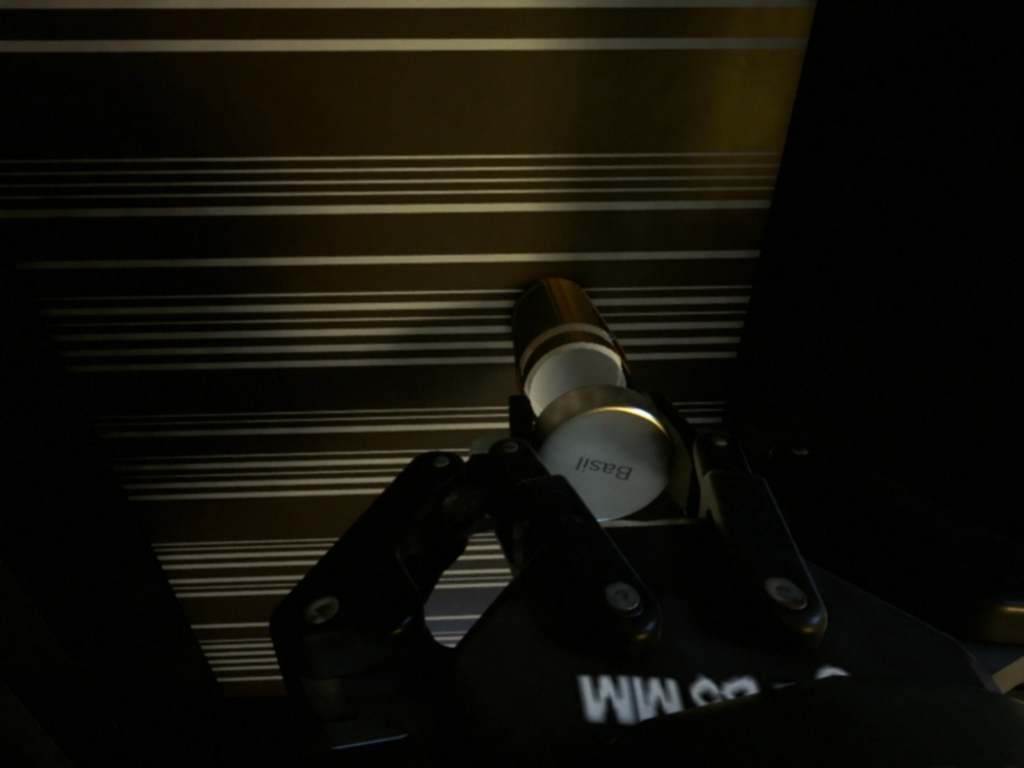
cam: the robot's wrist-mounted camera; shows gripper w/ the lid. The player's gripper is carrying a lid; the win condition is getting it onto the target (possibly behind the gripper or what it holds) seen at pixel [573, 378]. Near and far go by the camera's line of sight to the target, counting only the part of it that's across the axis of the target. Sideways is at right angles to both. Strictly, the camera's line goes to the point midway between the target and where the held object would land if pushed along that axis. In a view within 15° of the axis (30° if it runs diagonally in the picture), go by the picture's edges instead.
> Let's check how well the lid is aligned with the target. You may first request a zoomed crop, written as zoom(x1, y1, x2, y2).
zoom(480, 270, 740, 530)
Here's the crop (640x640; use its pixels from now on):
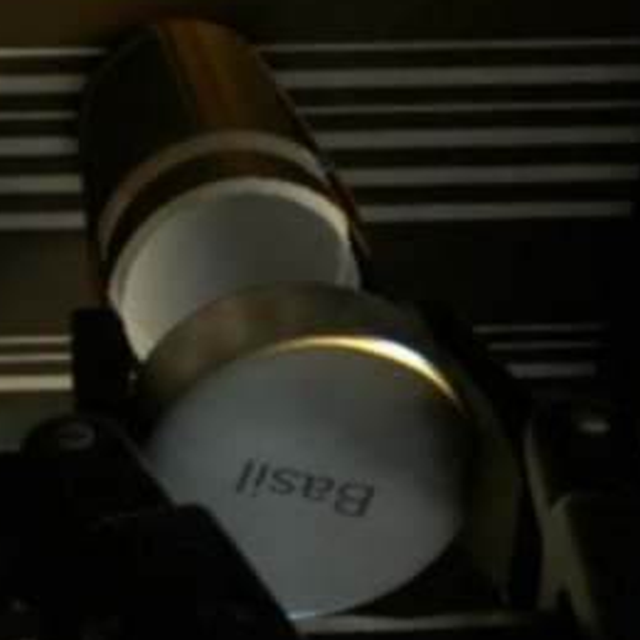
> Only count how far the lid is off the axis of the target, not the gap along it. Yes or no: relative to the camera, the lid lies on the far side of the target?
Yes
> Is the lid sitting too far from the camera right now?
Yes
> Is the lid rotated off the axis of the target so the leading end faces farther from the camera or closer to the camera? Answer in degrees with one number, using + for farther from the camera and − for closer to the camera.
-1
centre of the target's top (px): (229, 267)
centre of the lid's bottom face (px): (283, 424)
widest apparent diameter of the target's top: 272 px
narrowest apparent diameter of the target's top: 239 px
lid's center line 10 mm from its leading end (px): (298, 470)
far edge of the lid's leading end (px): (325, 543)
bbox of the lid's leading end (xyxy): [120, 279, 448, 551]
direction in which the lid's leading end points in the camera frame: [-0.03, -0.46, 0.89]
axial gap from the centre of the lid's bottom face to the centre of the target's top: 33.4 mm
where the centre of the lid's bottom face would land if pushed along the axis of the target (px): (243, 308)
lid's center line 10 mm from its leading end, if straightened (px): (299, 469)
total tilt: 1°
